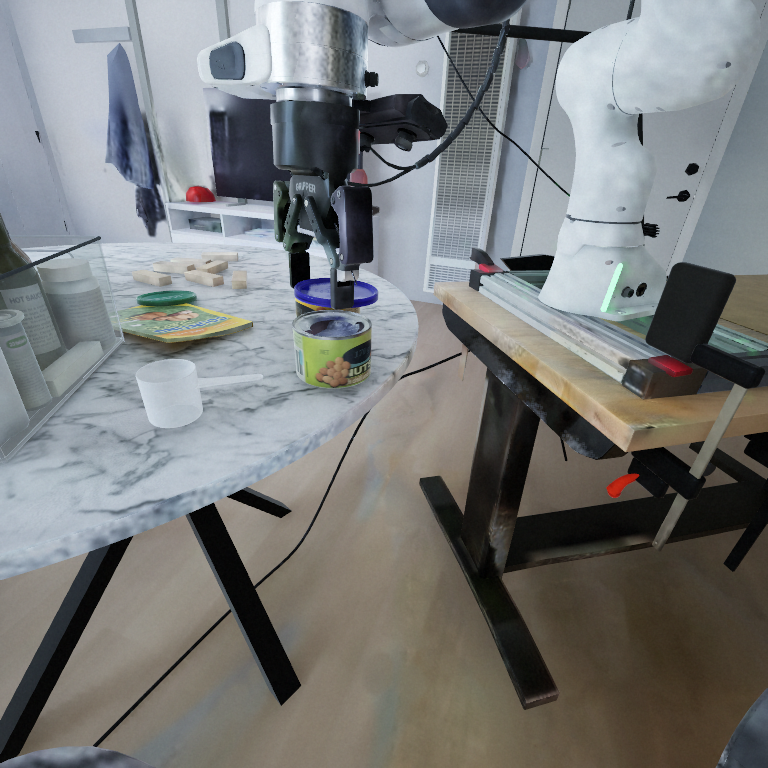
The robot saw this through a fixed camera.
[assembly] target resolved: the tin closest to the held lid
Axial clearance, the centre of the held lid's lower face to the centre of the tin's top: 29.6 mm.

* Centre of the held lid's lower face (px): (336, 295)
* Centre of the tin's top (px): (332, 322)
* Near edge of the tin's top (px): (332, 337)
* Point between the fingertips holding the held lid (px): (320, 308)
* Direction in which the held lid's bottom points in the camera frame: [-0.08, 0.88, 0.47]
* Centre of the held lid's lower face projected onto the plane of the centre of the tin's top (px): (337, 322)

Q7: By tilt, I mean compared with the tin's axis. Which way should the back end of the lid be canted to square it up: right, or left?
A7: It should be canted left.

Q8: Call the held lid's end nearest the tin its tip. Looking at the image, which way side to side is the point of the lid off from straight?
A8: Left

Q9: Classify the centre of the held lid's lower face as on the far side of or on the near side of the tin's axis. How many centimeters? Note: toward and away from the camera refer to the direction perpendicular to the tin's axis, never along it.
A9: Can't tell exactly from this view: probably between 0.40 cm to the near side and 0.90 cm to the far side. I'd look again from closer, or from another side.

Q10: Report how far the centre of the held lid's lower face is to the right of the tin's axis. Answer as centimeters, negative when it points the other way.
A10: +0.50

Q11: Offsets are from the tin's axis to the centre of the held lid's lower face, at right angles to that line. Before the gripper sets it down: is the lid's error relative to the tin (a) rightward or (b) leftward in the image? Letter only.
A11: a
